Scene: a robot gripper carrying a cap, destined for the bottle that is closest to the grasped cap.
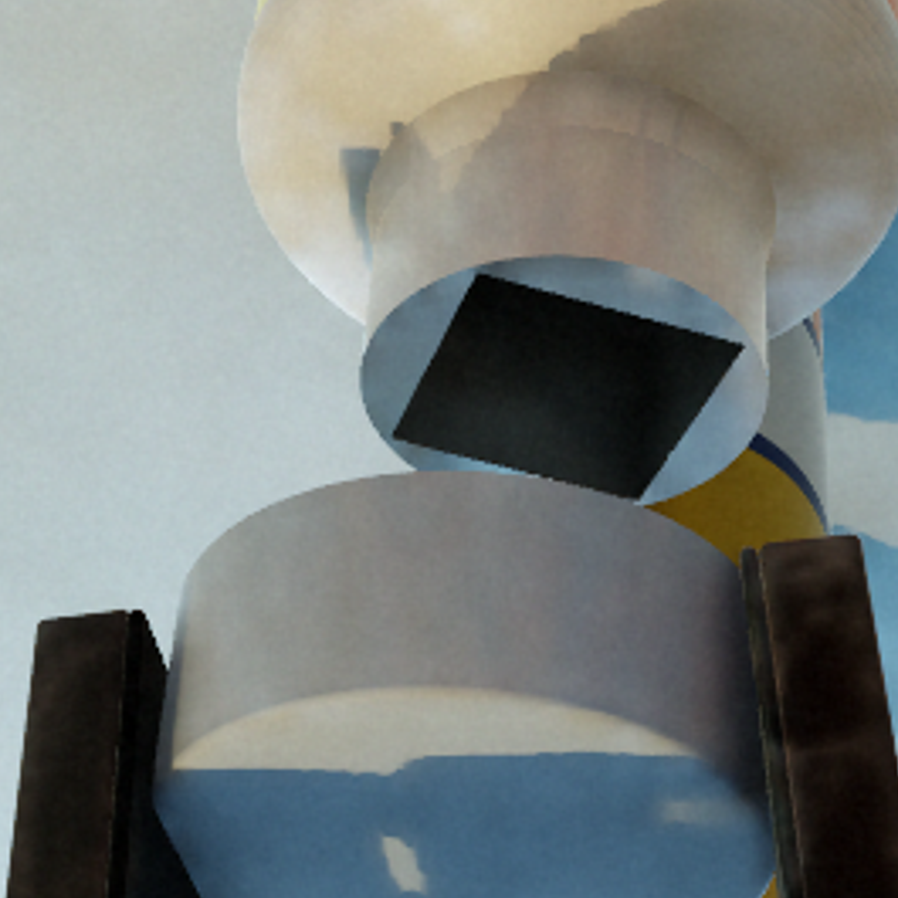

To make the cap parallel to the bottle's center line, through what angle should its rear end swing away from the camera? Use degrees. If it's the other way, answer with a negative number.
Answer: -1.6

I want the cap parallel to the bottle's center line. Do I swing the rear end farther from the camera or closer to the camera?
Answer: Closer

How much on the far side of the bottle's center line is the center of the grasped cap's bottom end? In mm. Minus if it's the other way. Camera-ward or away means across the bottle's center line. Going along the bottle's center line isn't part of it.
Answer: -8.3

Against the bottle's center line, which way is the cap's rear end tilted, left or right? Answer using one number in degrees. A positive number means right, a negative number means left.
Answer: 0.2
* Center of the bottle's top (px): (561, 393)
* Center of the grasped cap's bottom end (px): (472, 644)
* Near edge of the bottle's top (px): (572, 255)
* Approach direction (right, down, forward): [0.08, -0.79, 0.61]
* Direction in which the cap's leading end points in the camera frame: [0.07, -0.80, 0.59]
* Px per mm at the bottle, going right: 13.2
